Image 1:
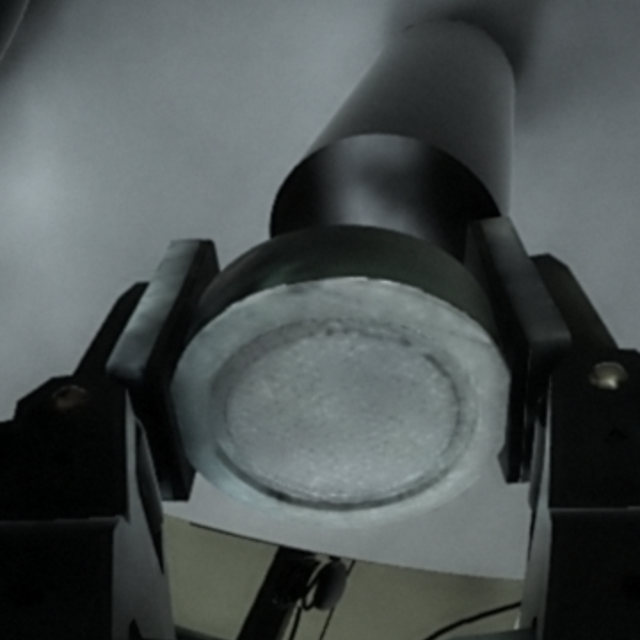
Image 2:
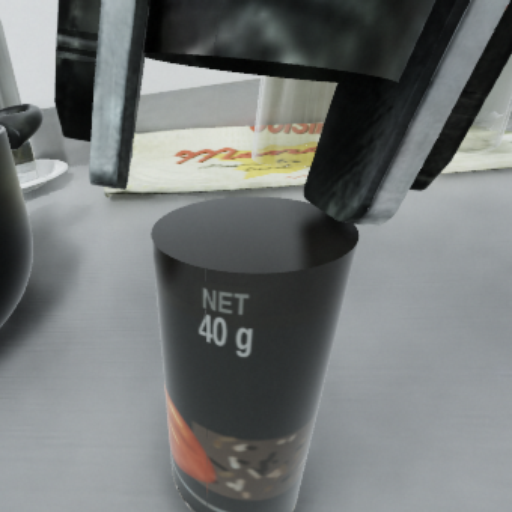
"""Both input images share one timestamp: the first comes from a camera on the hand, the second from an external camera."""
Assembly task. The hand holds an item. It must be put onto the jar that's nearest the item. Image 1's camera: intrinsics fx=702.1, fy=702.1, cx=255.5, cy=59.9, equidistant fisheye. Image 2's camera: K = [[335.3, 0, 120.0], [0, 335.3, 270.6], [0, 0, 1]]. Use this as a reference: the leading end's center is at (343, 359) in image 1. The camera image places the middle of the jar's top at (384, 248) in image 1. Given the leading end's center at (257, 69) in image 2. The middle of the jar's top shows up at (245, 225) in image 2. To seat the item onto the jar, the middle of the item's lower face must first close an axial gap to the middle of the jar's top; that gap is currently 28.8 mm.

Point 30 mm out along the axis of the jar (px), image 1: (338, 360)
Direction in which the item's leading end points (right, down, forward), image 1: [0.12, -0.25, 0.96]
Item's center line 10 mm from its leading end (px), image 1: (341, 409)
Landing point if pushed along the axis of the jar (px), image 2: (247, 226)
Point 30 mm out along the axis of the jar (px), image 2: (254, 62)

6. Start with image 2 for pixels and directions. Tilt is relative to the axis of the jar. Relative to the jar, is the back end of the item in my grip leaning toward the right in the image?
Yes
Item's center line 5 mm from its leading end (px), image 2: (266, 34)
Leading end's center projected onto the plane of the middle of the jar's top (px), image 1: (386, 251)
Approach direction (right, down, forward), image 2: [0.13, 0.87, 0.48]
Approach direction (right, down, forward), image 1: [0.35, -0.26, 0.90]

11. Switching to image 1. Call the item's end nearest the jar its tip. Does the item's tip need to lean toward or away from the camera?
It needs to lean toward the camera.

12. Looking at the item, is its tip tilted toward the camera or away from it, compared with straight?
away

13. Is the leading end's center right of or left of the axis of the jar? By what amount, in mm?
Right, 0.5 mm

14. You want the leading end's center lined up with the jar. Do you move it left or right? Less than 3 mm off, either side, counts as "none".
none
